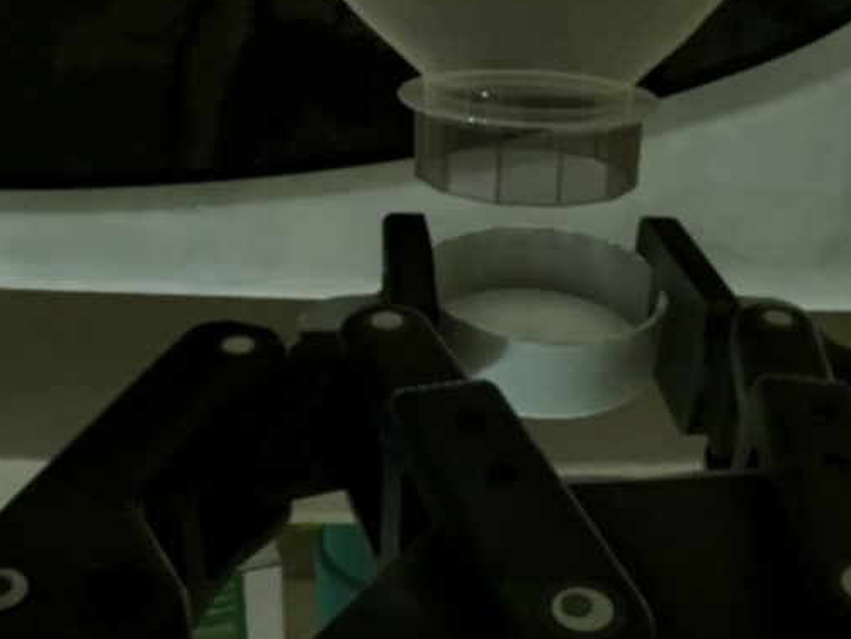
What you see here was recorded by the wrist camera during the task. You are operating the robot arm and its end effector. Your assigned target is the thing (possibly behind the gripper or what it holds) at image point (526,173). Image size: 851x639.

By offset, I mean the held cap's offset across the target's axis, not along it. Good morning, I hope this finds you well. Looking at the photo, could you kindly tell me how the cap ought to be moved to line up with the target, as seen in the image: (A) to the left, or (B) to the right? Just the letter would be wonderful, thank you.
A
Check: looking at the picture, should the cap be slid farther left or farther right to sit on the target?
Farther left
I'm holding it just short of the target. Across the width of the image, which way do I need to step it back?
To the left.
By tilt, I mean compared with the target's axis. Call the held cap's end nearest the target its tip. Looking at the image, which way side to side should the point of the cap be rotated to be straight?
Left
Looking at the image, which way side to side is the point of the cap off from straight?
Right
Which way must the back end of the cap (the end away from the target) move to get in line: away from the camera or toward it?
Toward it
